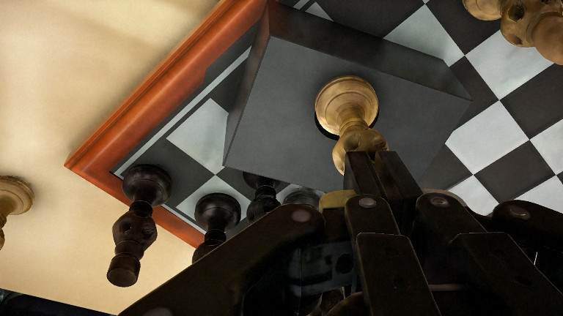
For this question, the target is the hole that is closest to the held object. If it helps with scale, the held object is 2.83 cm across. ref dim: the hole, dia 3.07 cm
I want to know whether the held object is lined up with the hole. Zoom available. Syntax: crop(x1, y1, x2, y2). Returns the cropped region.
crop(290, 30, 430, 170)
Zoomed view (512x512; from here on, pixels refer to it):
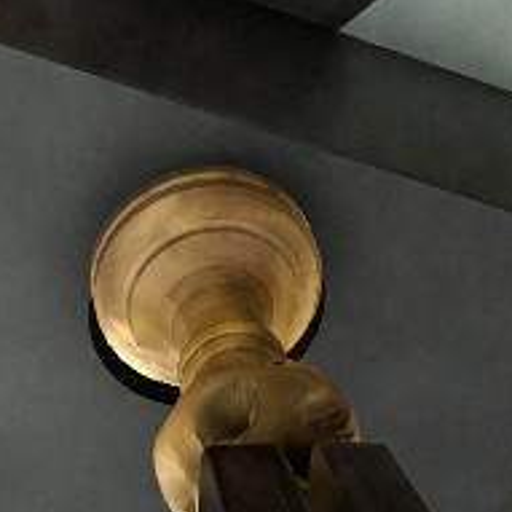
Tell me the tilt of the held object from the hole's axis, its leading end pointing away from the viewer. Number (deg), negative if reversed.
2
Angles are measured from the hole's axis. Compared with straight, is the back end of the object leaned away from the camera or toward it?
Toward the camera
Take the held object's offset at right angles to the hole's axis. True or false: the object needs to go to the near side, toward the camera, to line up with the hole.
False
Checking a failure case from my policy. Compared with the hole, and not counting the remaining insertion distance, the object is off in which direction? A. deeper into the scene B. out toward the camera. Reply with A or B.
B
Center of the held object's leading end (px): [200, 265]
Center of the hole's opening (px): [206, 309]
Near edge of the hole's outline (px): [176, 208]
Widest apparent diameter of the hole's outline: 241 px
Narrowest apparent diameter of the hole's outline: 200 px
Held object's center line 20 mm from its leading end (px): [225, 345]
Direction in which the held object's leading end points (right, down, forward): [-0.03, -0.57, 0.82]
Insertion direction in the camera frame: [-0.04, -0.59, 0.80]
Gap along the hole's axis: 0.7 mm
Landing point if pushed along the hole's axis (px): [200, 262]
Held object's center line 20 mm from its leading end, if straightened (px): [226, 350]
